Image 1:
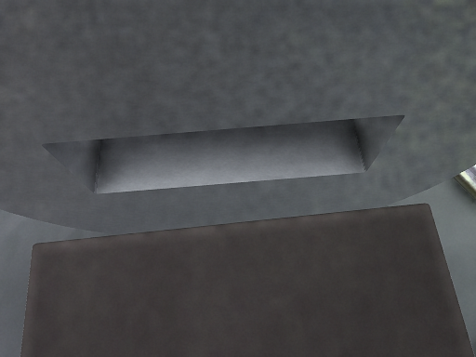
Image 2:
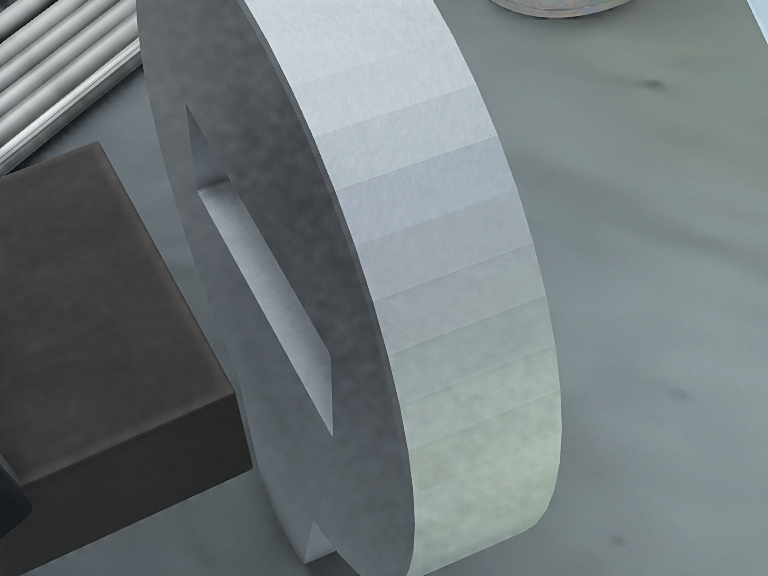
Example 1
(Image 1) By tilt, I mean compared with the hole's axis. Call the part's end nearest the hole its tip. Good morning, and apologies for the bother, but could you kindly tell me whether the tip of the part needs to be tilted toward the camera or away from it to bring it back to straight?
Away
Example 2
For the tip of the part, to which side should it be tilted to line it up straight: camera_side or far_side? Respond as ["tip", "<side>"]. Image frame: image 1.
["tip", "far_side"]
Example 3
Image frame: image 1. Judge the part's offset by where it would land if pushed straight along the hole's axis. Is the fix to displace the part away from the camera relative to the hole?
No
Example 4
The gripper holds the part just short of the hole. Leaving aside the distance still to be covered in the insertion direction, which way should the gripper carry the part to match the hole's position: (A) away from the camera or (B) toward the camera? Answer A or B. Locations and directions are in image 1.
B
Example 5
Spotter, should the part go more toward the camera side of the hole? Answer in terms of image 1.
Yes
